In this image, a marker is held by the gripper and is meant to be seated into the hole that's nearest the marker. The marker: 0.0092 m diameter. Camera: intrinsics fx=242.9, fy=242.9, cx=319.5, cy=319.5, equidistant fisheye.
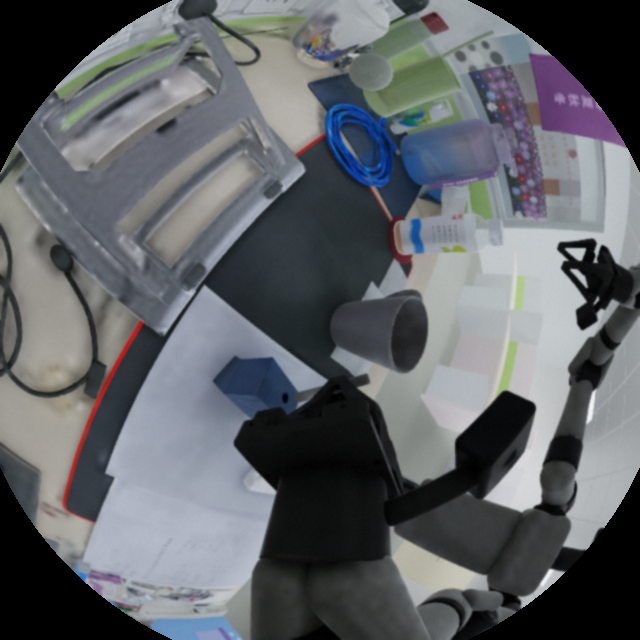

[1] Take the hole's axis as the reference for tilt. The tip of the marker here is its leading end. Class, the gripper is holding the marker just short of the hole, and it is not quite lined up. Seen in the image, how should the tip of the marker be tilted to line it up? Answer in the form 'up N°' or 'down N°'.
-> up 13.2°

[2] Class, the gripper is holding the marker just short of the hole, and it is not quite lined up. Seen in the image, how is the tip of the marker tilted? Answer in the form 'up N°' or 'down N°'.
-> down 13.2°

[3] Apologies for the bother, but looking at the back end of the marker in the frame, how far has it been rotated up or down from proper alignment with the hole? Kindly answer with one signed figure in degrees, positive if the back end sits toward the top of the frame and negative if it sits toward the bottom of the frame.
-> +13.2°

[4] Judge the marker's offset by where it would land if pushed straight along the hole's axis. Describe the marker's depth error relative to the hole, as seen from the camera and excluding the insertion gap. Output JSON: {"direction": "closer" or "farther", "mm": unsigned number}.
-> {"direction": "farther", "mm": 2.6}

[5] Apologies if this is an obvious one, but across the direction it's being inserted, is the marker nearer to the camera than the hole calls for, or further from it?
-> further

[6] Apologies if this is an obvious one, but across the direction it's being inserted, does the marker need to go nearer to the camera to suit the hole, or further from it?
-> nearer

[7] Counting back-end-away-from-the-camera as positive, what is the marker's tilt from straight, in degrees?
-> 5.2 degrees
